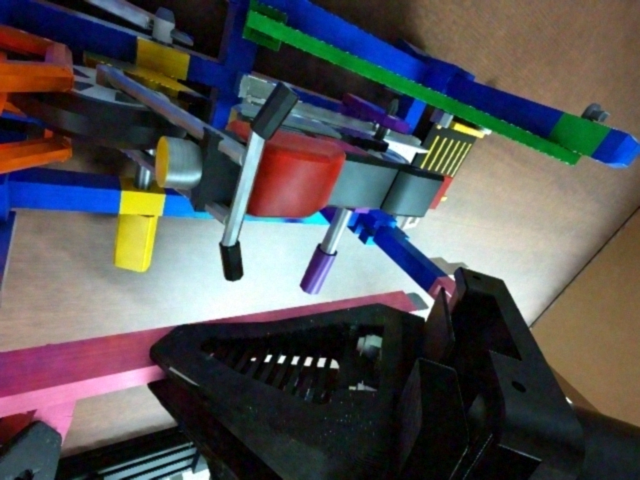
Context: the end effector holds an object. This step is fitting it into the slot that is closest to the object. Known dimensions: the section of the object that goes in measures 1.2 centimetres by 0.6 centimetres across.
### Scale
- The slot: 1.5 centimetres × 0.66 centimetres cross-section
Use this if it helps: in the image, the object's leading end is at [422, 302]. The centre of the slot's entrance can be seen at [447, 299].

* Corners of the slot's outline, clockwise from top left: [439, 285], [461, 305], [455, 314], [433, 293]
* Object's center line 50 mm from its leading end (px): [352, 316]
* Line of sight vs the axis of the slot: 33.6 degrees
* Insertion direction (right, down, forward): [0.80, 0.02, 0.60]
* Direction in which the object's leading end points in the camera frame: [0.83, -0.02, 0.56]
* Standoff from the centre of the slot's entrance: 8.1 mm
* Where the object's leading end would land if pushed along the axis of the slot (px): [431, 301]
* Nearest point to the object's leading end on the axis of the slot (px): [438, 300]
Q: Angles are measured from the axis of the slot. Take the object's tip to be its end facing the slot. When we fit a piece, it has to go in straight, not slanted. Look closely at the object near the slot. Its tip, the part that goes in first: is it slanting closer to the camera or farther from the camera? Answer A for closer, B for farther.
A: A
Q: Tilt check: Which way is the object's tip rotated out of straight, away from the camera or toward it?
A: The tip is rotated 3.2° toward the camera.
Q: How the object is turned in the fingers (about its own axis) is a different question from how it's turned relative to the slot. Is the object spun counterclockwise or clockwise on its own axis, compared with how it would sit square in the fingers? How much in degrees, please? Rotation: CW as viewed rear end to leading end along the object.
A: Clockwise, 14.7 degrees
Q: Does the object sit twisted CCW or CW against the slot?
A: It sits twisted 5.9° CW.
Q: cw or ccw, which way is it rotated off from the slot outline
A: cw
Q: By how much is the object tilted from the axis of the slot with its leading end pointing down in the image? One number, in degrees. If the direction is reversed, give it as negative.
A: -1.5
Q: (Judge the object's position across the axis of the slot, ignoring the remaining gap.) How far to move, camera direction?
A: 10.3 mm toward the camera.
